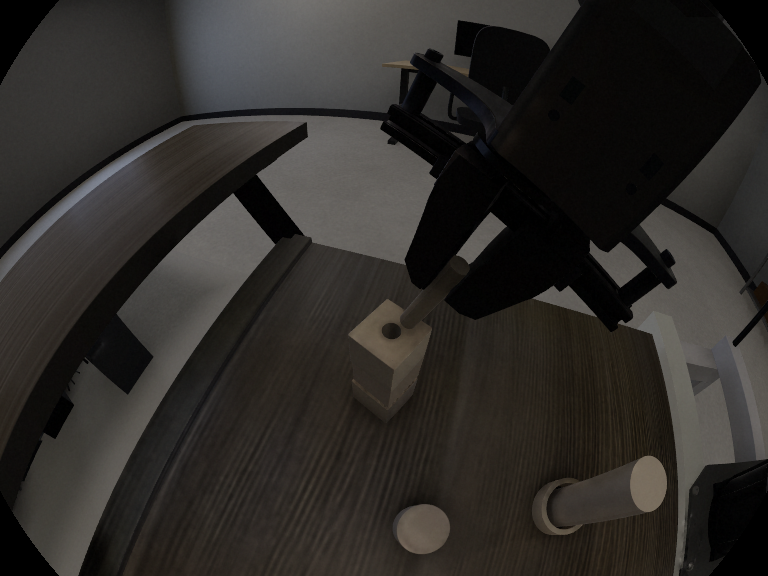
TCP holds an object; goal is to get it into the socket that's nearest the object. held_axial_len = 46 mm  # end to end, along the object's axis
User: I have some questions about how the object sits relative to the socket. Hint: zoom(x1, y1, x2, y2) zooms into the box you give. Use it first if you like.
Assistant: zoom(360, 260, 470, 370)
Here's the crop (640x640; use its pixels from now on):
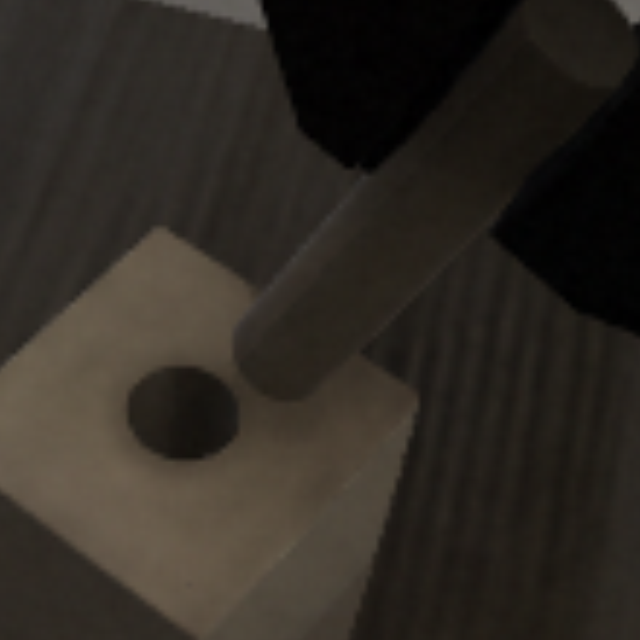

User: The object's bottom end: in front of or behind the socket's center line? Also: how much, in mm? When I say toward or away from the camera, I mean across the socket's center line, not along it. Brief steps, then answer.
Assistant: Bottom at x=278, y=355, socket at x=183, y=411
Gap along the axis ≈ 5.6 mm
Pushed straight in, it lands at x=271, y=395
Its miss has a component of 28.0 px away from the viewer
Scale that way ≈ 9.81 px/mm
Offset = 28.0 / 9.81 = 2.9 mm
Answer: behind, 2.9 mm

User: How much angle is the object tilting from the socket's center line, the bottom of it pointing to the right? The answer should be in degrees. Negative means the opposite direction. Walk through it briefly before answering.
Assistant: Bottom at x=278, y=355
30 mm back along its center line: x=455, y=166
If it were straight, that would be at x=323, y=90
The difference has a component of 140.4 px to the right
At about 14.72 px/mm, that's 140.4 / 14.72 = 9.5 mm
Its top leans asin(9.5 / 30) = 18° that way, so its bottom points to the left
Answer: -18

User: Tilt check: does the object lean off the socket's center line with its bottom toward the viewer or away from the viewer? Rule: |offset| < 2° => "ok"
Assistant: away

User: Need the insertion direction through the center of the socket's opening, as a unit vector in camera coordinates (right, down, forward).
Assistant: [-0.04, 0.68, 0.73]

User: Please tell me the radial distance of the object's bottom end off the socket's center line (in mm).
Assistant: 7.6 mm
